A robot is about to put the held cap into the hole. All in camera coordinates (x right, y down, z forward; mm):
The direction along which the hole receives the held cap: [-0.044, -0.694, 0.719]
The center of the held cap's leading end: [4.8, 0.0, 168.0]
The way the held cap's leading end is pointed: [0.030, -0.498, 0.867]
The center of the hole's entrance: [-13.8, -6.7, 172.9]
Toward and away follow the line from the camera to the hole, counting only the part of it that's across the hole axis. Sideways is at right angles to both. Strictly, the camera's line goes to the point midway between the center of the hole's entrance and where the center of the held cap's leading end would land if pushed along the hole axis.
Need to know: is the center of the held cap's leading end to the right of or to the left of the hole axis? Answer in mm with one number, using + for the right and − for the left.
18

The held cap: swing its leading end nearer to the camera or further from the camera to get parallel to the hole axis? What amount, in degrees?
nearer, 14 deg

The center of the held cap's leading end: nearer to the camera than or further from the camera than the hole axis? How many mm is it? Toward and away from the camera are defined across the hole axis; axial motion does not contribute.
further, 2 mm

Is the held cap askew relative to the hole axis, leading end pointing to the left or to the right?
right
